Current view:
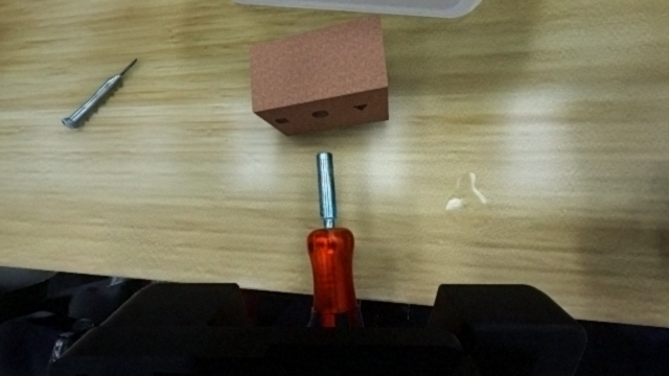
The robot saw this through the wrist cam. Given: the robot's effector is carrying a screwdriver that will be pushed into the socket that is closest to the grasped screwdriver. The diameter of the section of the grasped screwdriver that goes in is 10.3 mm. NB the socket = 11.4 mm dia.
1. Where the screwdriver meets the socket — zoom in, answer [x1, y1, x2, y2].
[240, 60, 400, 220]
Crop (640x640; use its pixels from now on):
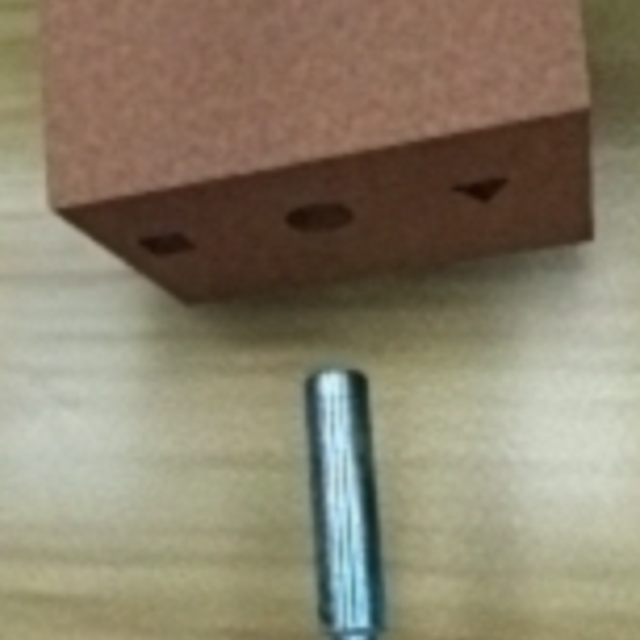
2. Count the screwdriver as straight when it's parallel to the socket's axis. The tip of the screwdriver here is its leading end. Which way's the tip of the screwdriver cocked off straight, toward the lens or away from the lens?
Away
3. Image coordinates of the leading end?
(335, 379)
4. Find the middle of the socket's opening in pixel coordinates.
(319, 217)
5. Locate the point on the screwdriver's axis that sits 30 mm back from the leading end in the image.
(349, 565)
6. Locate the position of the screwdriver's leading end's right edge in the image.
(367, 377)
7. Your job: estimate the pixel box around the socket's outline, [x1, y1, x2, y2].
[285, 203, 354, 231]
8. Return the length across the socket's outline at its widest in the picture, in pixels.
69 px
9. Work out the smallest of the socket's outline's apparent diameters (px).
28 px
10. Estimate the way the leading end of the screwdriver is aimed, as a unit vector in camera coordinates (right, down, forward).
[-0.08, -0.98, 0.19]
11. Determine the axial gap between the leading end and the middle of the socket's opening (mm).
28.2 mm
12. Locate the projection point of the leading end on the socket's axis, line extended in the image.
(333, 384)
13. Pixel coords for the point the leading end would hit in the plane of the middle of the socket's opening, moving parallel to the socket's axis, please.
(321, 210)
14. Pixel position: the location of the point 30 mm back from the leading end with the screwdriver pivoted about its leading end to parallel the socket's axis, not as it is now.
(350, 566)
